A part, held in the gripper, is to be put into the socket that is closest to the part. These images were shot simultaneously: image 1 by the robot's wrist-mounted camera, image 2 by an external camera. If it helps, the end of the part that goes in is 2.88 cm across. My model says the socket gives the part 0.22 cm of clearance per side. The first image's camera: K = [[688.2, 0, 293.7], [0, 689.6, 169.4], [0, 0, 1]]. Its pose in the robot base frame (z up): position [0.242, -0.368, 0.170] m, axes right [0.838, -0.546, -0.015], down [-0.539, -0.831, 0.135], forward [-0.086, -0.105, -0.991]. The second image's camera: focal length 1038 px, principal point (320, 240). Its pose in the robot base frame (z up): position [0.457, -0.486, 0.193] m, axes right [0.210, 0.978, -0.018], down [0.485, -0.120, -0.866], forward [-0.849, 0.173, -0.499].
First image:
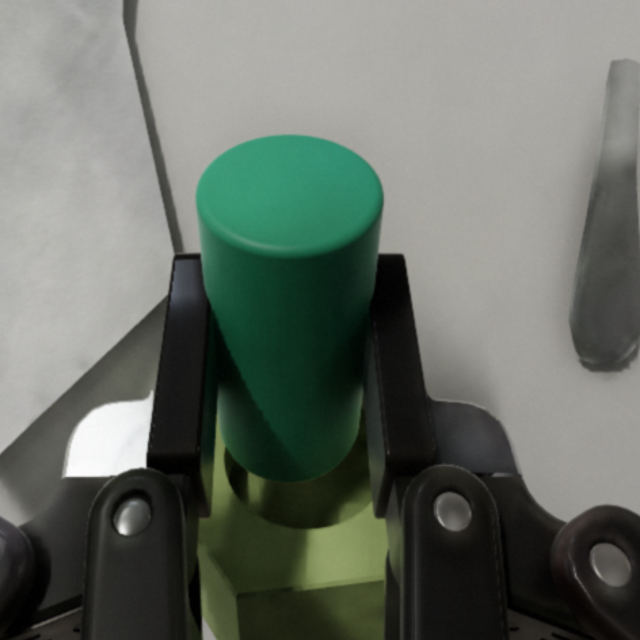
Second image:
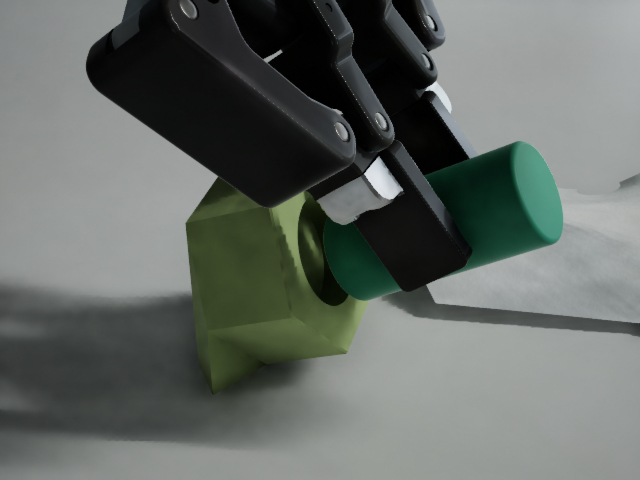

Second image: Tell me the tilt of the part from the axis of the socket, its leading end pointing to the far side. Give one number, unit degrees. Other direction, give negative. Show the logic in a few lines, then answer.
Leading end at (350, 254)
50 mm back along its center line: (501, 203)
If it were straight, that would be at (512, 225)
The difference has a component of 4.5 px to the near side
At about 1.17 px/mm, that's 4.5 / 1.17 = 3.8 mm
Its tail end leans asin(3.8 / 50) = 4° that way, so its leading end points to the far side
Answer: 4
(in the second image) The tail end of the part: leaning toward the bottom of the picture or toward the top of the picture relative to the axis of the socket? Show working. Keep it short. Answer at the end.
Leading end at (350, 254)
50 mm back along its center line: (501, 203)
If it were straight, that would be at (512, 225)
The difference has a component of 23.4 px toward the top of the picture
At about 3.7 px/mm, that's 23.4 / 3.7 = 6.3 mm
Its tail end leans asin(6.3 / 50) = 7° that way, so its leading end points toward the bottom of the picture
Answer: up
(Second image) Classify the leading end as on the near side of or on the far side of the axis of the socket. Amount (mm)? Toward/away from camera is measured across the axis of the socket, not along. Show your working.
The second image: leading end at (350, 254), socket at (327, 249)
The first image: leading end at (289, 417), socket at (305, 451)
Let g be the gap along the axis, d the offset away from the second image's camera, and s the offset downward in the second image
s ≈ 2.7 mm
In the second image it looks 6.6 mm out along the axis: 0.88 g + 0.47 d = 6.6
In the first image it looks -3.5 mm across the axis (right is positive): -0.91 d + 0.41 s = -3.5
Solving: g = 4.8 mm, d = 5.1 mm
Answer: 5.1 mm to the far side
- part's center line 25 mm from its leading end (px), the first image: (289, 339)
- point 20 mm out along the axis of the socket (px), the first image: (305, 380)
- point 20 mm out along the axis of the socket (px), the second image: (388, 238)
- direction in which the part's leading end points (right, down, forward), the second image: [-0.80, 0.28, 0.54]
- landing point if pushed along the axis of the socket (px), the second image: (336, 257)
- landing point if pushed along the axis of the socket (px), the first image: (289, 433)
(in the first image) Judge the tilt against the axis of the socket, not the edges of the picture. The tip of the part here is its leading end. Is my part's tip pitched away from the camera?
Yes.
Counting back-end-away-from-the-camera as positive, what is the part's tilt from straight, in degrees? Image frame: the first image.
-8 degrees
